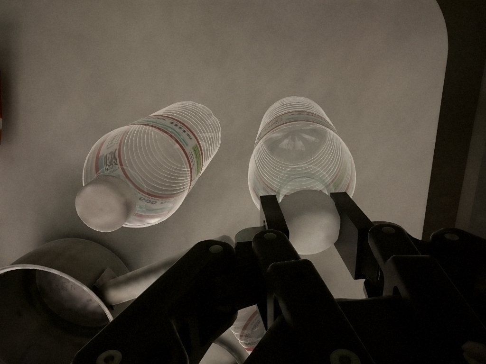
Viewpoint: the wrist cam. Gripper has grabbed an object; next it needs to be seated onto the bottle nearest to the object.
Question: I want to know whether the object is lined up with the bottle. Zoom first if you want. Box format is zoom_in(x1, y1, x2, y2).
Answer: zoom_in(230, 140, 360, 270)
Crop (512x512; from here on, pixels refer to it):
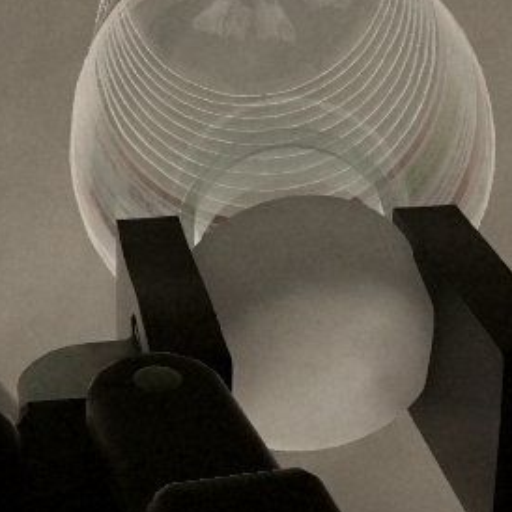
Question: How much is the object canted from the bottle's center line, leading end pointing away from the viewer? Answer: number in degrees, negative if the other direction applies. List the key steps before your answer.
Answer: If it were straight, the object would be seen about 24° from end-on
It's seen about 40° from end-on
Its back end leans 40 - 24 = 16° away from the viewer, so its leading end points toward the viewer
Final answer: -16
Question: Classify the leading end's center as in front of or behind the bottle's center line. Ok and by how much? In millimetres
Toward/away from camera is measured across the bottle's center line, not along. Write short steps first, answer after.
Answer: Leading end at (294, 296), bottle at (290, 237)
Gap along the axis ≈ 22.6 mm
Pushed straight on, it lands at (283, 223)
Its miss has a component of 15.3 px toward the viewer
Scale that way ≈ 7.36 px/mm
Offset = 15.3 / 7.36 = 2.1 mm
Final answer: 2.1 mm in front
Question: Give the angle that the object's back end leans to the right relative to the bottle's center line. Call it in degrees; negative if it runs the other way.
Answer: 6
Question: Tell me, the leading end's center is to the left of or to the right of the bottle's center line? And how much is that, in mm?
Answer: 0.5 mm left
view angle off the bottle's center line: 22°
